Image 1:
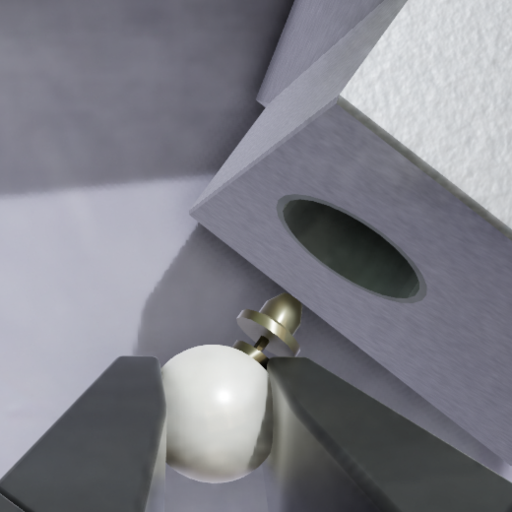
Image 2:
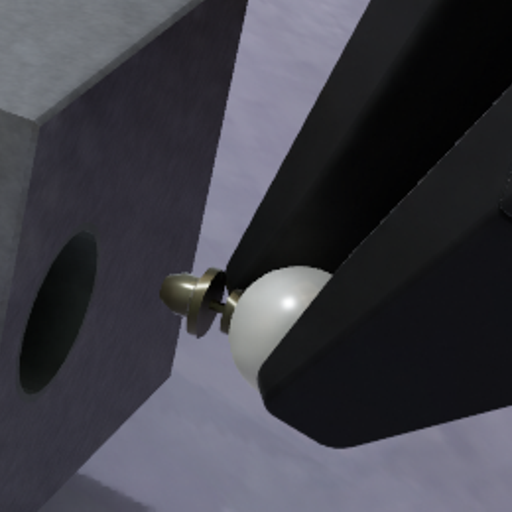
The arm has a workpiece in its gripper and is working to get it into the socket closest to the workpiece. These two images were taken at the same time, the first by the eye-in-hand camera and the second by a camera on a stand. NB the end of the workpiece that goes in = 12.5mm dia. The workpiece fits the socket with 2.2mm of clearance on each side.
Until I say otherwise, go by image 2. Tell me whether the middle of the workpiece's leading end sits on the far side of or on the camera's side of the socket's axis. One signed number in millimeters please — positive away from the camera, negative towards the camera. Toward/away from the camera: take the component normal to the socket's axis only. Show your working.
Image 2: leading end at (162, 286), socket at (59, 312)
Image 1: leading end at (293, 298), socket at (349, 249)
Let g be the gap along the axis, d the offset away from image 2's camera, and s the offset downward in image 2
s ≈ -5.8 mm
In image 2 it looks 8.3 mm out along the axis: 0.95 g + 0.3 d = 8.3
In image 1 it looks -1.8 mm across the axis (right is positive): 0.74 d - 0.68 s = -1.8
Solving: g = 11.2 mm, d = -7.8 mm
So: -7.8
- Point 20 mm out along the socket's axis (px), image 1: (247, 397)
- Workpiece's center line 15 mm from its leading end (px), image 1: (207, 421)
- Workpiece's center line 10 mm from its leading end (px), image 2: (259, 322)
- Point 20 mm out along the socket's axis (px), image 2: (245, 383)
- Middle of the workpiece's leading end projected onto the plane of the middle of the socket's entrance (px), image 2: (57, 247)
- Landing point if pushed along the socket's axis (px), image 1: (353, 212)
